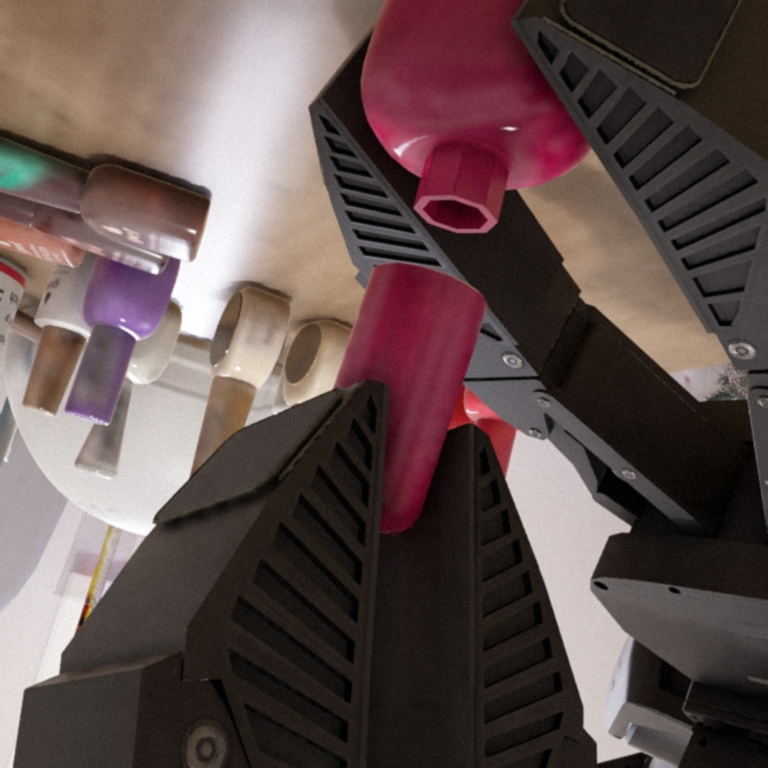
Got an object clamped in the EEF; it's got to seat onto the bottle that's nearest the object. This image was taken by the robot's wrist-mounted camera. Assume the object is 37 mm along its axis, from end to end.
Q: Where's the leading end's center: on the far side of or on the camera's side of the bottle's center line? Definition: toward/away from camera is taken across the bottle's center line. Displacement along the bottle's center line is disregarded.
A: camera's side
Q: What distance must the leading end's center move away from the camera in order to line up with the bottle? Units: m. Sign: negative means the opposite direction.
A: 0.0062
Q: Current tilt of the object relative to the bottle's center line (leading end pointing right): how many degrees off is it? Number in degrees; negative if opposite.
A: 4.1
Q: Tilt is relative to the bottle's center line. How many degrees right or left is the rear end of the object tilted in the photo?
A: 4.1° left.
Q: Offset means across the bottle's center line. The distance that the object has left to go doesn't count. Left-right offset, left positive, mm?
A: 1.0 mm
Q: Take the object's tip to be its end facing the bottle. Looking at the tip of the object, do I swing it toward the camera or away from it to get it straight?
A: Away
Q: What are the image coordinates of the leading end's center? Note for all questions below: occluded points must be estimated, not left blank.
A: (430, 285)
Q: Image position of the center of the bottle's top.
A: (455, 215)
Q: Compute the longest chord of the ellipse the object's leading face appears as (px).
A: 121 px
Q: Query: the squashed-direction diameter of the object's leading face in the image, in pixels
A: 33 px
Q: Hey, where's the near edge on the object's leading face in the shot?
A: (434, 268)
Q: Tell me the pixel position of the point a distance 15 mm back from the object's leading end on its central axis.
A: (399, 380)
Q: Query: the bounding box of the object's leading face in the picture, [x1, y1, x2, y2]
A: [373, 260, 489, 309]
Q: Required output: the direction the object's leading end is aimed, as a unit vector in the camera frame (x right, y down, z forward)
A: [0.31, -0.94, 0.16]
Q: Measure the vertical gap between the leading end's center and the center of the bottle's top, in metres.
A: 0.0147 m
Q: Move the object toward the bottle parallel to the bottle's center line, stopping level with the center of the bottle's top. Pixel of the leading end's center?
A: (453, 197)
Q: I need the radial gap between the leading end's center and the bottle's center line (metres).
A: 0.0062 m
